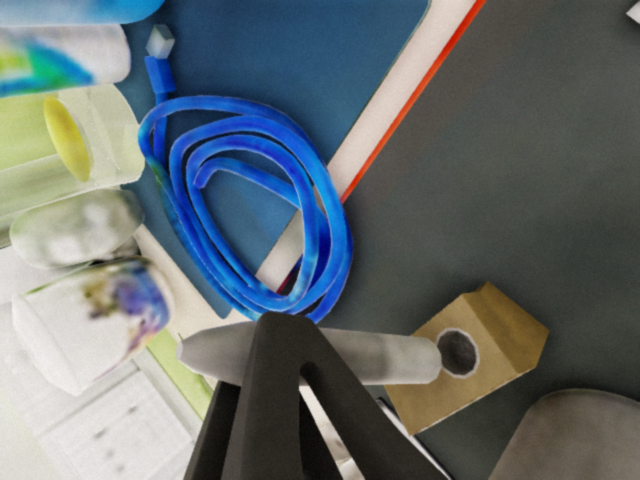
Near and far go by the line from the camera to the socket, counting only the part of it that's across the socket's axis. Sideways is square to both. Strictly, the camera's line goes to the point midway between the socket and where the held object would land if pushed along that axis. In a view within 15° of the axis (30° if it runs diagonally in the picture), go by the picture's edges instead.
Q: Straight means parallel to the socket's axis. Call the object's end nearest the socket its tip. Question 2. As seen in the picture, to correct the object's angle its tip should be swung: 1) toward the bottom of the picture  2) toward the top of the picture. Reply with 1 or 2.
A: 2
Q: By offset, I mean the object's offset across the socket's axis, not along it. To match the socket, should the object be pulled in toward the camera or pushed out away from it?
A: Pulled in
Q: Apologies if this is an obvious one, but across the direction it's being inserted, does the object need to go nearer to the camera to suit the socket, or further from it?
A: nearer
